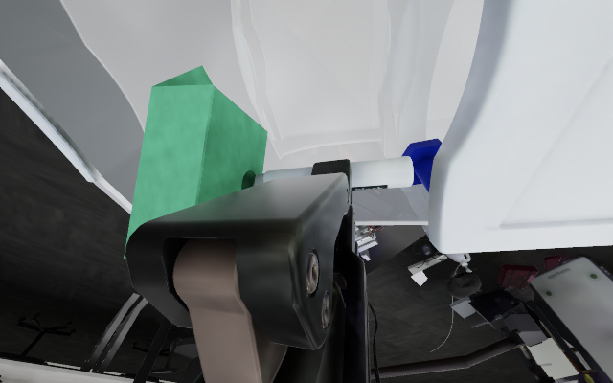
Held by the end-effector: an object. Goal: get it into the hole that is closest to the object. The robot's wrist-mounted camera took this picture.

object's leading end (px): (253,184)
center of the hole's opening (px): (249,185)
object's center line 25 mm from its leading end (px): (286,182)
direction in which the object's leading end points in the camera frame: [-0.95, 0.07, 0.29]
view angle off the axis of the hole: 61 degrees
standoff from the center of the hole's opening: 1.6 mm
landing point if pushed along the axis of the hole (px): (251,184)
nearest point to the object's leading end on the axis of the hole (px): (251,185)
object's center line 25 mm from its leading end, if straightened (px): (286,188)

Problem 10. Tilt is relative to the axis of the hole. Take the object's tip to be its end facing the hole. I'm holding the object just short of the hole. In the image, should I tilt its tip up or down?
Up

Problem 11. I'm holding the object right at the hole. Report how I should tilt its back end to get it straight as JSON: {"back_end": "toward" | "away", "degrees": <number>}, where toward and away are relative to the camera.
{"back_end": "away", "degrees": 3}

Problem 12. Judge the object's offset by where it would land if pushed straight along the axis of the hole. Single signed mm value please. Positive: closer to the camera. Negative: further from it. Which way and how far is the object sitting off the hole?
-2.3

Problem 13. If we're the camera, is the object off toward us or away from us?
away from us
